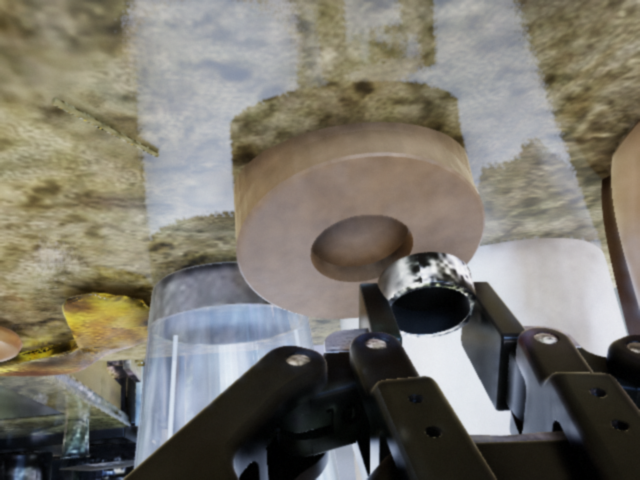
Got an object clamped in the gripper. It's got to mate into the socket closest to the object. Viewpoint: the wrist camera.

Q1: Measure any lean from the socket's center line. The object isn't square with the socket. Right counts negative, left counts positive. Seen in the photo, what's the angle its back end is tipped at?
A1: 4.9°

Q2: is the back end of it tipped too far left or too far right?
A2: left

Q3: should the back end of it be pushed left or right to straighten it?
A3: right

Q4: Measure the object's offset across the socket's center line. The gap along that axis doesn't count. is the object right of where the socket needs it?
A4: yes

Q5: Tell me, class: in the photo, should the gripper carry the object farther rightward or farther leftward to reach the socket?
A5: It should carry it farther leftward.

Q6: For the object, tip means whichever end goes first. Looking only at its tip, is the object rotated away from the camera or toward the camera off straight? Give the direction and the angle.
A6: Away from the camera, 2.5°

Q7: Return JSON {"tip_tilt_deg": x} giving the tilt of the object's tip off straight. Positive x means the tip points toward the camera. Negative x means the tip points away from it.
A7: {"tip_tilt_deg": -2.5}

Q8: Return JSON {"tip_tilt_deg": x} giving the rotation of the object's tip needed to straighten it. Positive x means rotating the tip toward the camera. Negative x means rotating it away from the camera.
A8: {"tip_tilt_deg": 2.5}
